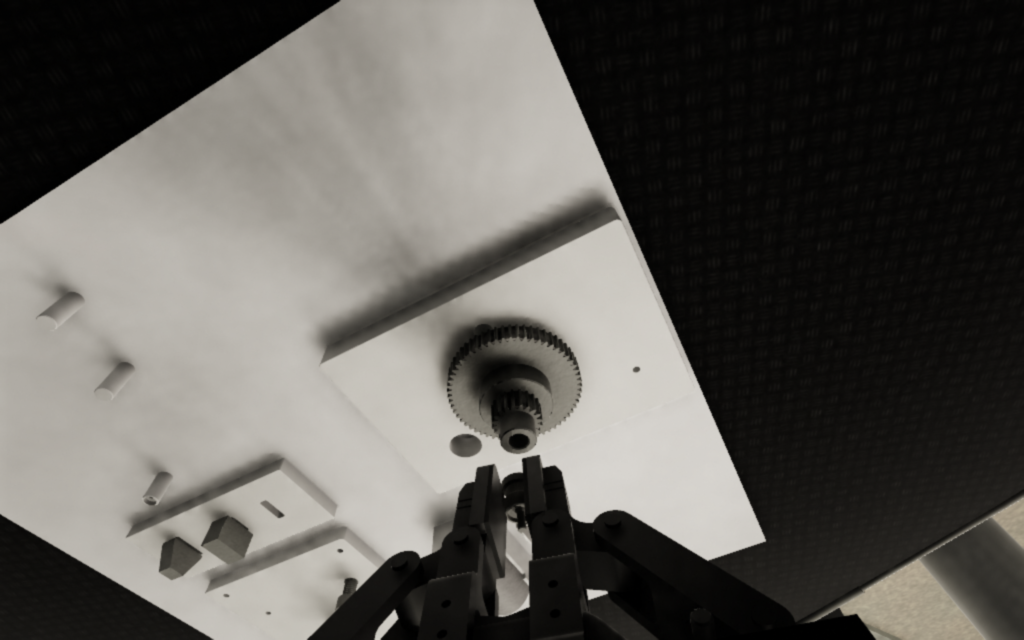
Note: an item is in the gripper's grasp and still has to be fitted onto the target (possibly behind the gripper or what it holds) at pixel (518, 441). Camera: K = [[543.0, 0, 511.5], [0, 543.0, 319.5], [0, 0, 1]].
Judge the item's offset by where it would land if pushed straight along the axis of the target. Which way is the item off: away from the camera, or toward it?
away
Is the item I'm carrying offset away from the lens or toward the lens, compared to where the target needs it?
It's offset away from the lens.
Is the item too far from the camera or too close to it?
Too far from the camera, by 9.9 mm.
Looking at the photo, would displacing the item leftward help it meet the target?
No
